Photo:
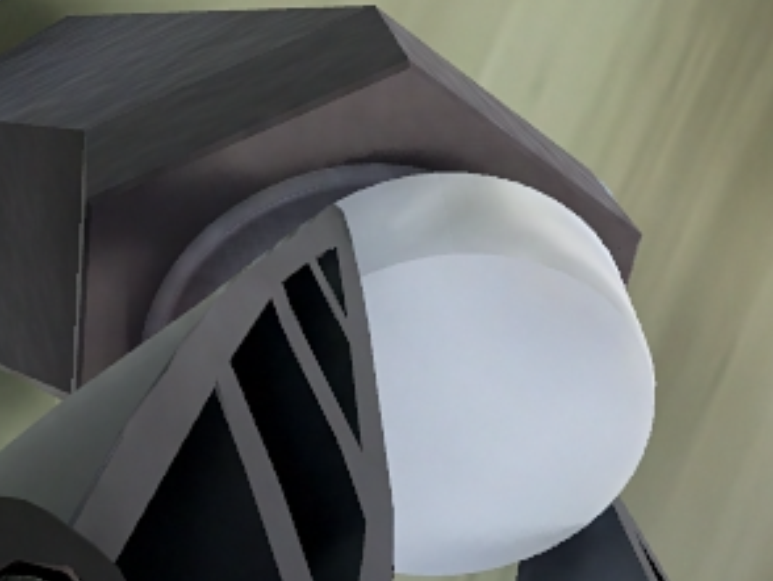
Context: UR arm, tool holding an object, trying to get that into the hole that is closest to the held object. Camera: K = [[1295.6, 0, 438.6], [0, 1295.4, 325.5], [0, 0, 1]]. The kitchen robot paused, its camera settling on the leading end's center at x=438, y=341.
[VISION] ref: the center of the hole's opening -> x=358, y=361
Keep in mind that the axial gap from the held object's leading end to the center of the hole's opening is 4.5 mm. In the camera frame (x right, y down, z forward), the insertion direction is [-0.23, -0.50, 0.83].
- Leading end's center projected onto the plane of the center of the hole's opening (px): x=426, y=314
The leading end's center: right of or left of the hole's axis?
Right
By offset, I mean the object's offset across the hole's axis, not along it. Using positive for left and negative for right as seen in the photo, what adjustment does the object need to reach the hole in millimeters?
+7 mm
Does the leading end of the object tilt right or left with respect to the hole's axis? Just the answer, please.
Right
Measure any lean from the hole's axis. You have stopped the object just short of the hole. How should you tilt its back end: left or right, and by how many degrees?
Right, 8°
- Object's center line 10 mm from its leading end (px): x=451, y=413
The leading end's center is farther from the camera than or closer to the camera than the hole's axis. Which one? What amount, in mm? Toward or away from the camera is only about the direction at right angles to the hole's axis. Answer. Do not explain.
Closer, 2 mm
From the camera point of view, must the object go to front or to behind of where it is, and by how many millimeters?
To behind, 2 mm
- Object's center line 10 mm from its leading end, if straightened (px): x=467, y=406
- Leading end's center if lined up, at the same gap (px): x=368, y=389
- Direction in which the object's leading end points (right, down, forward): [-0.10, -0.56, 0.82]
